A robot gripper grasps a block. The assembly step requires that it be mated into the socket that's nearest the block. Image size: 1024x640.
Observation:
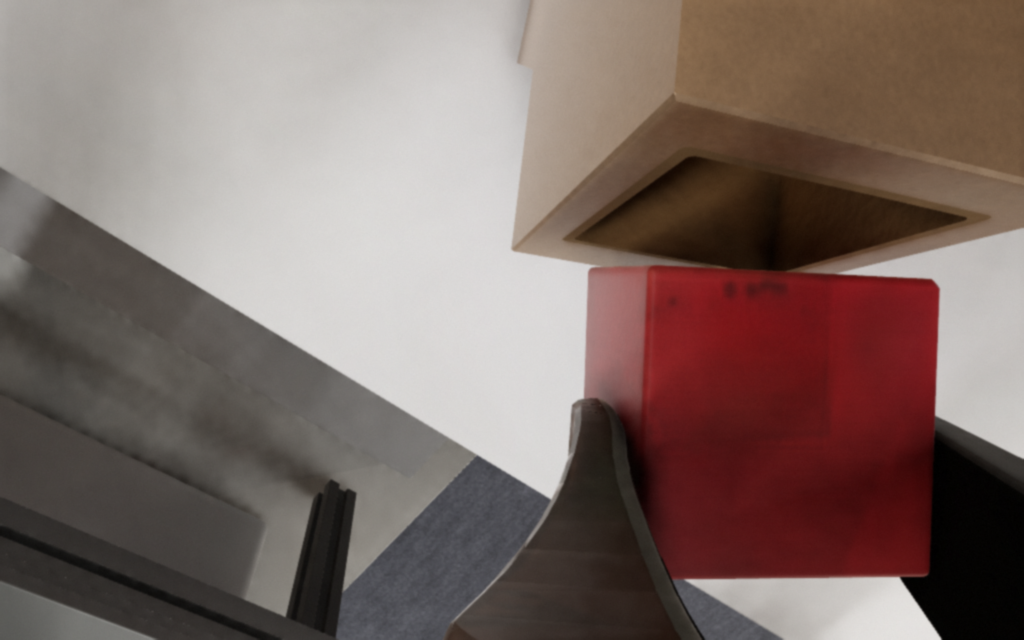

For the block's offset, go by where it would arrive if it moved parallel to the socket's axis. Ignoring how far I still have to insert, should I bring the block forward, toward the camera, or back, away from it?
I should bring it back.
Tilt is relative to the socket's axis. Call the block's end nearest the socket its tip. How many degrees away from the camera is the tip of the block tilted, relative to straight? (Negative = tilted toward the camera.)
-13°
